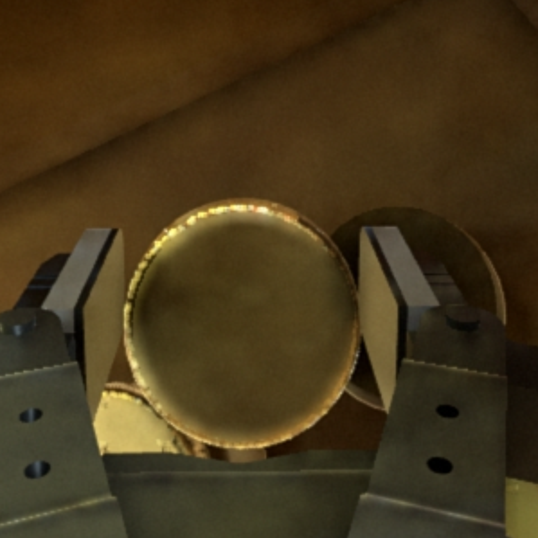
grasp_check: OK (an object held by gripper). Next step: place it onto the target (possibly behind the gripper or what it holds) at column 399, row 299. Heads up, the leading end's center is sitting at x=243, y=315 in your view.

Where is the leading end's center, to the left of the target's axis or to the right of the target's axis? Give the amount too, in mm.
left, 34 mm

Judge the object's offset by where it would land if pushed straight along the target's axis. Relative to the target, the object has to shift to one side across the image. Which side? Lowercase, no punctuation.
right

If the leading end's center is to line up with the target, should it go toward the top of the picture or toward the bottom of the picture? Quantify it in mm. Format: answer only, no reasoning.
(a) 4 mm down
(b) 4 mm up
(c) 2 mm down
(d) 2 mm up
b

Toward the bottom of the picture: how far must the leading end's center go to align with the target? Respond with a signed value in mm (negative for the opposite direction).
-4

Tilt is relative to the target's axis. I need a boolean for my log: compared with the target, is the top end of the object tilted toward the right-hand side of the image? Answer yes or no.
yes

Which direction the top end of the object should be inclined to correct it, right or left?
It should be inclined to the left.

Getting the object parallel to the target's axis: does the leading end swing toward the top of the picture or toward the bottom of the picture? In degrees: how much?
down, 12°

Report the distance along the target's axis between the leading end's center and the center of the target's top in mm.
Hard to tell from nearly end-on: about 8 to 28 mm. A look from the side would help.
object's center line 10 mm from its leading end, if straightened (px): x=232, y=312
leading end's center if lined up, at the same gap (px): x=397, y=293
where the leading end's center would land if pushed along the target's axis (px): x=256, y=319
